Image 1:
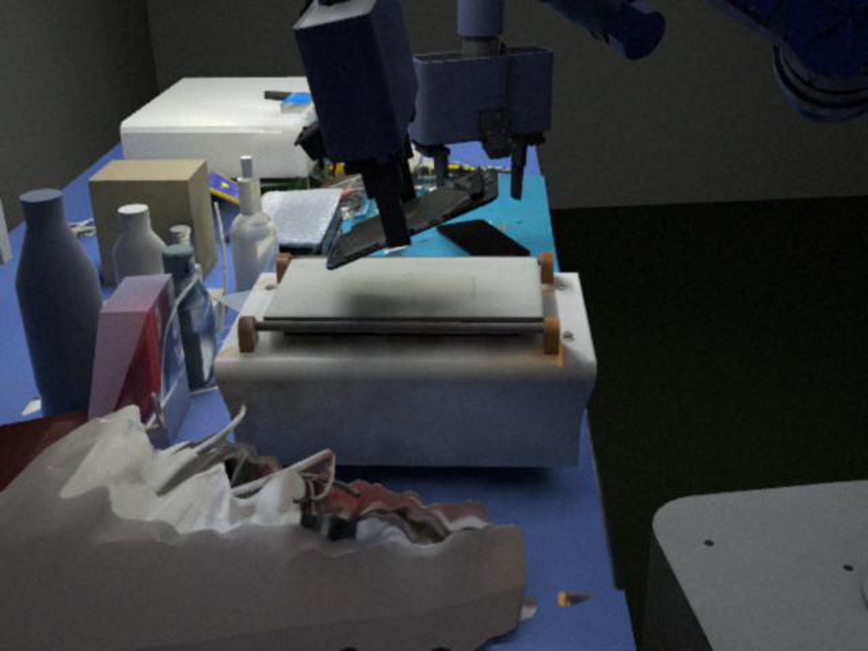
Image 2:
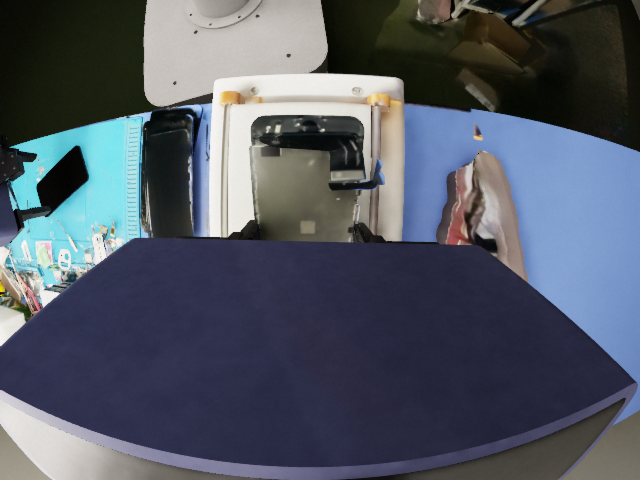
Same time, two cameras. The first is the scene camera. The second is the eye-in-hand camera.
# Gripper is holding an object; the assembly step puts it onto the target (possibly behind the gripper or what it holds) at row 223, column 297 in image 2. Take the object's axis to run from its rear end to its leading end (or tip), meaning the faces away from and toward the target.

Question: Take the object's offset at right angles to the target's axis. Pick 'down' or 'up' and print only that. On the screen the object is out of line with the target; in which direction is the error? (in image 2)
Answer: up
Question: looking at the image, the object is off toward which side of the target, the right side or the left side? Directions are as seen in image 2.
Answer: the right side
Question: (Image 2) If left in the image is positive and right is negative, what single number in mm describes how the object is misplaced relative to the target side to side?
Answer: -10.8 mm
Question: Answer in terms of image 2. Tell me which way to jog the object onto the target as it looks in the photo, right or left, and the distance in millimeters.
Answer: Left, 10.8 millimeters
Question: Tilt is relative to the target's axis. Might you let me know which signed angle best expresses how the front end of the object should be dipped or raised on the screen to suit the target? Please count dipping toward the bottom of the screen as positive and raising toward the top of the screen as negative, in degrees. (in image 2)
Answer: +24.5°
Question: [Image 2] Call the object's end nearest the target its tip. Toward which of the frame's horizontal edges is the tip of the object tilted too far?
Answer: Toward the top edge
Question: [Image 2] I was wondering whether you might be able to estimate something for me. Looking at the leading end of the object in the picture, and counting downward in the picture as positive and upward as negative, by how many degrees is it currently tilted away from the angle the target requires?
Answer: -24.5°
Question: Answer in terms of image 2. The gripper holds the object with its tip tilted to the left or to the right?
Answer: The tip is tilted to the left.
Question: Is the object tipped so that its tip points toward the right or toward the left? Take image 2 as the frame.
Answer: Its tip points toward the left.
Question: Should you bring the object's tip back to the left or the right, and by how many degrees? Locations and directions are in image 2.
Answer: The right, 2.6°
